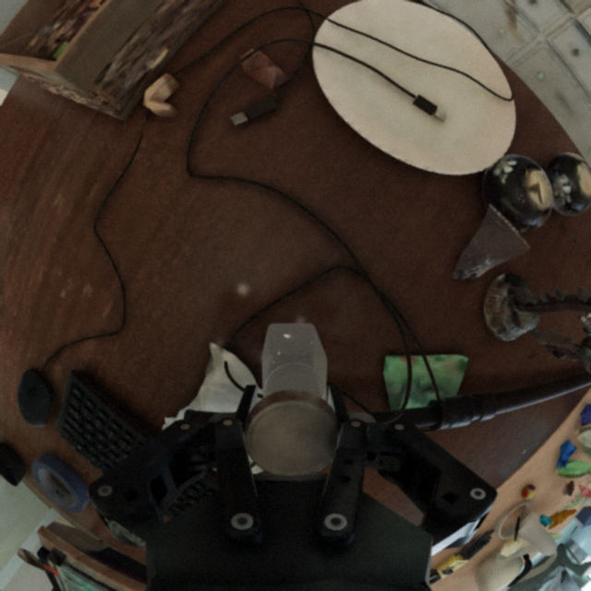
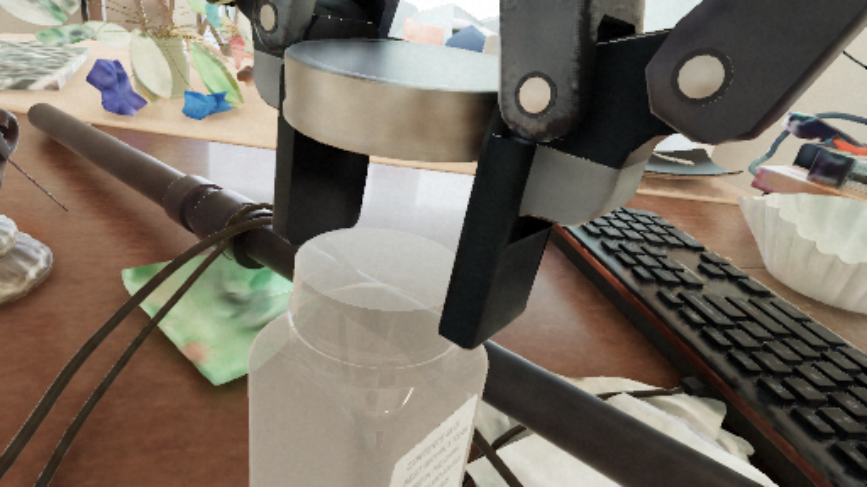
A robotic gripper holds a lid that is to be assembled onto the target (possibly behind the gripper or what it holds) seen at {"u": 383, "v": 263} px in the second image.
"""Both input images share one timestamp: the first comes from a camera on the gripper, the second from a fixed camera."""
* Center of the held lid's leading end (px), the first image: (292, 431)
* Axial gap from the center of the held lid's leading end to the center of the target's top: 0.0308 m
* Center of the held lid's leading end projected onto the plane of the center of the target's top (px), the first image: (292, 400)
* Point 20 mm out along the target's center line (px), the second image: (395, 173)
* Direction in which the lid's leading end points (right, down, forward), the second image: [-0.11, 0.87, 0.48]
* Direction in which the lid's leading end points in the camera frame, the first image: [-0.01, -0.07, 1.00]
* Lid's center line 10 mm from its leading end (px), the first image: (292, 441)
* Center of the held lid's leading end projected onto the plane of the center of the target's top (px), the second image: (391, 266)
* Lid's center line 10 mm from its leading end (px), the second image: (417, 63)
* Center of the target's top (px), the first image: (295, 400)
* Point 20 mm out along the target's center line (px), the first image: (296, 419)
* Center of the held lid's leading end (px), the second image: (412, 120)

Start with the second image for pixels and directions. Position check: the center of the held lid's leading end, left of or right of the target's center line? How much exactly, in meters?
Right, 0.0017 m

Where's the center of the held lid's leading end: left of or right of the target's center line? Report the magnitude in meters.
Right, 0.0017 m

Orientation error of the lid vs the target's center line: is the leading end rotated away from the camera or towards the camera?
Away

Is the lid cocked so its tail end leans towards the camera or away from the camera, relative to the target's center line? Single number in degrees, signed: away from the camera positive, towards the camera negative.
-3

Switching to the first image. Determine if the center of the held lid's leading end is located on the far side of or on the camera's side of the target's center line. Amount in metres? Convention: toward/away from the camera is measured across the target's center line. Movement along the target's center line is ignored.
Far side, 0.0001 m

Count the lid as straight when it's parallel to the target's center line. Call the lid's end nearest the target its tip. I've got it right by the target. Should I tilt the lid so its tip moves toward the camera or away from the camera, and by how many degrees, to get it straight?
Tip toward the camera, 4°

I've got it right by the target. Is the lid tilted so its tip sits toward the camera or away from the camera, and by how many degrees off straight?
Tip away from the camera, 4°
